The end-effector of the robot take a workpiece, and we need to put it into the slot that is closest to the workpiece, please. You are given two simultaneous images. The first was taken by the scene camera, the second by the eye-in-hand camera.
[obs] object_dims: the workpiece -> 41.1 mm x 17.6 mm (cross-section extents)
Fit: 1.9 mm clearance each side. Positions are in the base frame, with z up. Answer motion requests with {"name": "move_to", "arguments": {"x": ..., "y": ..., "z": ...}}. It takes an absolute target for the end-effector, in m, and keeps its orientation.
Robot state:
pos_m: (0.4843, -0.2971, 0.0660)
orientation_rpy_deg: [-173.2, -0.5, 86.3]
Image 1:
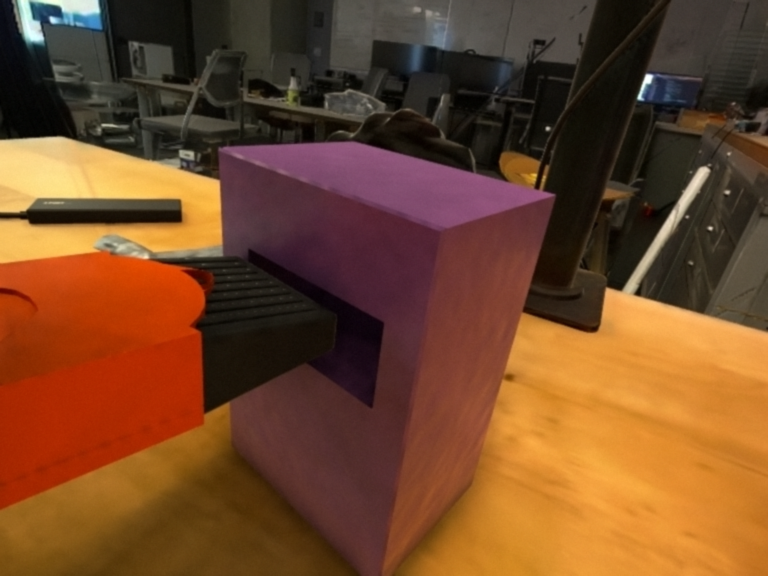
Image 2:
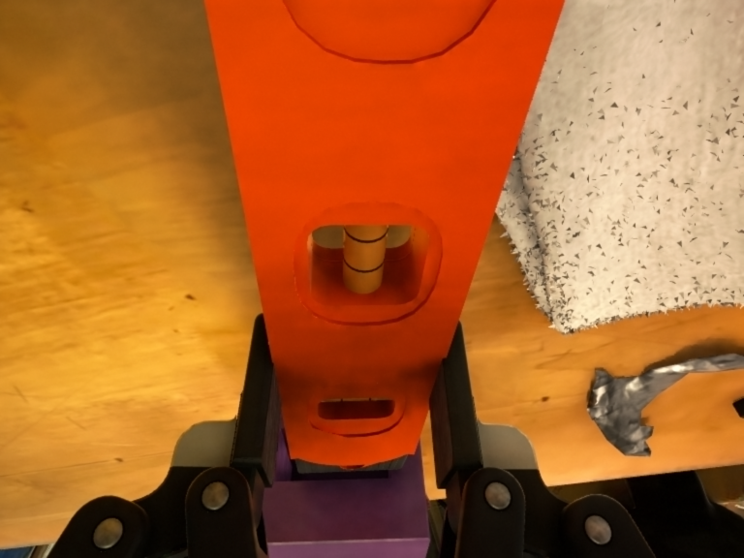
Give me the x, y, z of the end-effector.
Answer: (0.4843, -0.2971, 0.0660)
